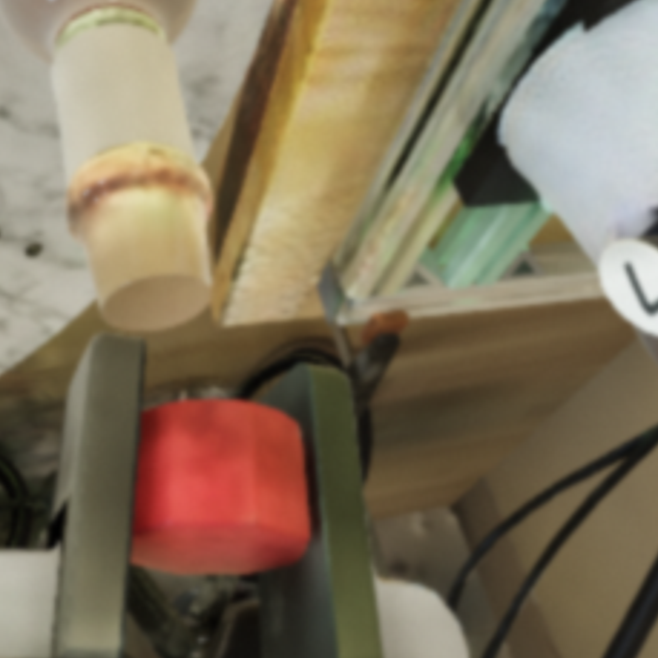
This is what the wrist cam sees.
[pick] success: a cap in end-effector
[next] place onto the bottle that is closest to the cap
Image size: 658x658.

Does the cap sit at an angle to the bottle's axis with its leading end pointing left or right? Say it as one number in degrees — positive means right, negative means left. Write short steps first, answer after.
Leading end at (210, 436)
10 mm back along its center line: (211, 513)
If it were straight, that would be at (226, 513)
The difference has a component of 15.2 px left
At about 7.85 px/mm, that's 15.2 / 7.85 = 1.9 mm
Its back end leans asin(1.9 / 10) = 11° that way, so its leading end points right
Answer: 11
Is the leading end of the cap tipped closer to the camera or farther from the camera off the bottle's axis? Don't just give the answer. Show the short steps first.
If it were straight, the cap would be seen about 71° from end-on
It's seen about 69° from end-on
Its back end leans 71 - 69 = 2° closer to the camera, so its leading end points farther from the camera
Answer: Farther
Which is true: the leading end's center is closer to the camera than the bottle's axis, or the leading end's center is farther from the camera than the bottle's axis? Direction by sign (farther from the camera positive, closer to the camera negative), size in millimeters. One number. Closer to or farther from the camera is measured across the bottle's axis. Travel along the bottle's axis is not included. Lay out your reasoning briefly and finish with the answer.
Leading end at (210, 436), bottle at (157, 304)
Gap along the axis ≈ 24.7 mm
Pushed straight on, it lands at (177, 281)
Its miss has a component of 18.5 px closer to the camera
Scale that way ≈ 3.12 px/mm
Offset = 18.5 / 3.12 = 5.9 mm
Answer: -5.9
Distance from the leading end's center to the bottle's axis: 7.1 mm
